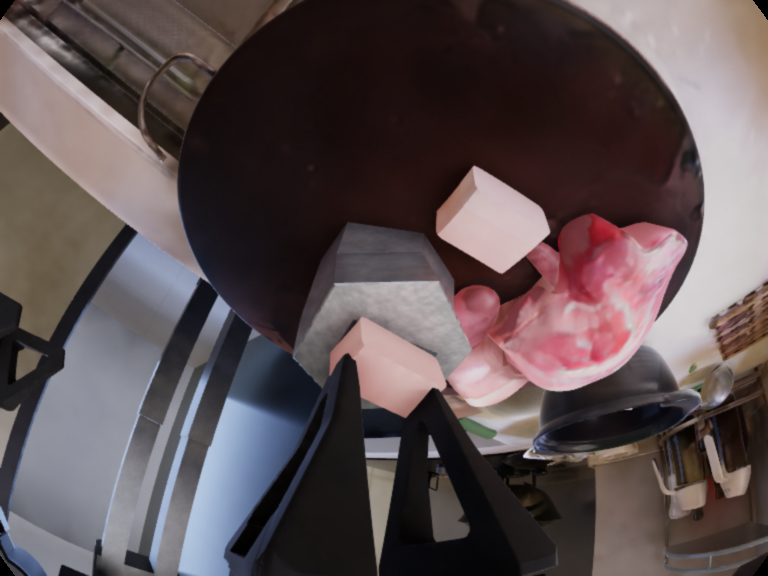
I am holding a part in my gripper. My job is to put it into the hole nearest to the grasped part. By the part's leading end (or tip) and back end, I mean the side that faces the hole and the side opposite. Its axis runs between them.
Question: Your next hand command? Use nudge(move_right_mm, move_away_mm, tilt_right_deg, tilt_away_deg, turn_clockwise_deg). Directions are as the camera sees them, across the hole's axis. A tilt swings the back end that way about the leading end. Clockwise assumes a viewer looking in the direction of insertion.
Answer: nudge(-0.1, 2.5, 0, -1, -8)
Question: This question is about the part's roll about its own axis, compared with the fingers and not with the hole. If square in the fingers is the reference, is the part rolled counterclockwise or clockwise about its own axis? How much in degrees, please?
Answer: 10° clockwise
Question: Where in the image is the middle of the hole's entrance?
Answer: [385, 355]
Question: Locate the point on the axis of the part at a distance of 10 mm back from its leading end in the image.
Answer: [388, 370]
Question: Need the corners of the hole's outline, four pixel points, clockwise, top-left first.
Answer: [355, 316], [438, 353], [410, 387], [329, 356]
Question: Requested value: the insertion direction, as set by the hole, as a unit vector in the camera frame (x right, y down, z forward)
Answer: [-0.10, -0.45, 0.89]
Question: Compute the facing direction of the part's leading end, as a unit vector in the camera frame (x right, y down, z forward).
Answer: [-0.11, -0.46, 0.88]
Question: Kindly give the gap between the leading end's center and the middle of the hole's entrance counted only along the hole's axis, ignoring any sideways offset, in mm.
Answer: 2.1
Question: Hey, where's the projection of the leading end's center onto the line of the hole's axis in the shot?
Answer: [385, 358]
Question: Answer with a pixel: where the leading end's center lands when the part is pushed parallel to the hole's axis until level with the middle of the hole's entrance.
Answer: [384, 350]
